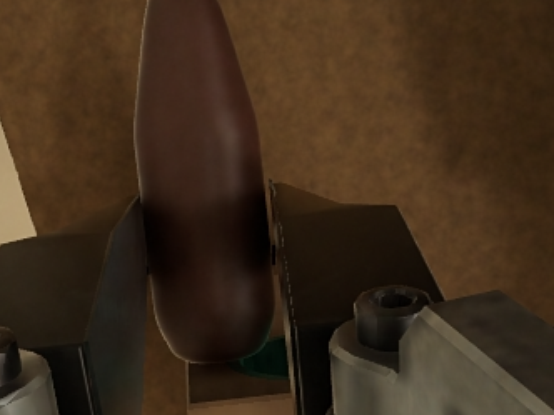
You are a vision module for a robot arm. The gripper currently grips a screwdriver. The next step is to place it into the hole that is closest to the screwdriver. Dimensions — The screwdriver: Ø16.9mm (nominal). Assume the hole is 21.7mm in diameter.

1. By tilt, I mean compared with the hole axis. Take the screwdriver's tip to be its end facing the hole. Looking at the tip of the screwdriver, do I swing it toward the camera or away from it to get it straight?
Away
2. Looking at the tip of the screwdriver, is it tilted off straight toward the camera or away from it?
Toward
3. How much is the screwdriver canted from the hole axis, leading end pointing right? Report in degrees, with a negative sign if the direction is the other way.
0
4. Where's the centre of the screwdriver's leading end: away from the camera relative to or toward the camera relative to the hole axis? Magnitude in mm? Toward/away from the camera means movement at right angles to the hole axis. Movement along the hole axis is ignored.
Away, 1.0 mm
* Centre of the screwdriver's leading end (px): (220, 356)
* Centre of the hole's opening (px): (318, 352)
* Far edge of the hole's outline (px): (312, 333)
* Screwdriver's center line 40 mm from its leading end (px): (189, 66)
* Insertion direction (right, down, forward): [0.11, 0.98, 0.17]
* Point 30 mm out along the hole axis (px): (299, 134)
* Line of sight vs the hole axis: 75 deg
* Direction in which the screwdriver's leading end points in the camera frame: [0.11, 0.99, 0.12]
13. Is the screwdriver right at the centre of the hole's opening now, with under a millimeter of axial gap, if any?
Yes
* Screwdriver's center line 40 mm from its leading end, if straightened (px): (189, 65)
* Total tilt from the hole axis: 3 deg
